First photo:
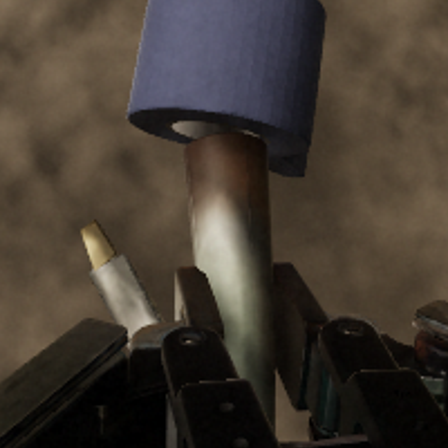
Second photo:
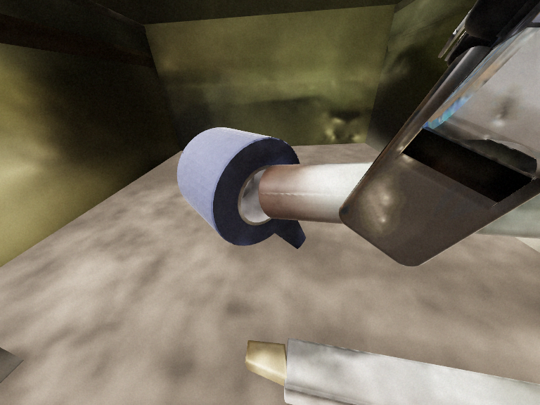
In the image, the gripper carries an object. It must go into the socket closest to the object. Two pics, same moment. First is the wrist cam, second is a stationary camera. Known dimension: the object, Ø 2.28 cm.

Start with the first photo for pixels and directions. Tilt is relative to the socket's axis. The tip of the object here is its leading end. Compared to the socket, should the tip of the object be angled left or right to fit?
Right.
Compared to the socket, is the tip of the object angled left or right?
Left.
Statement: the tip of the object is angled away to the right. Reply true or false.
false
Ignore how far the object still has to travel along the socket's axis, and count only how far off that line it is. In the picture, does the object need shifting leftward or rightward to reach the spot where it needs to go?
It needs shifting leftward.
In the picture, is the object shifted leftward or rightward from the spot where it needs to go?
It's shifted rightward.
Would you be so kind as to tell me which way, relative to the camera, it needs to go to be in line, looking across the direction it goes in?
Away from the camera
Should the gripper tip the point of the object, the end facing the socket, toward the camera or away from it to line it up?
Toward the camera
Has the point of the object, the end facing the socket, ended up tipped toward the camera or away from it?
Away from it
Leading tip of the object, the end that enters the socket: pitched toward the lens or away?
Away
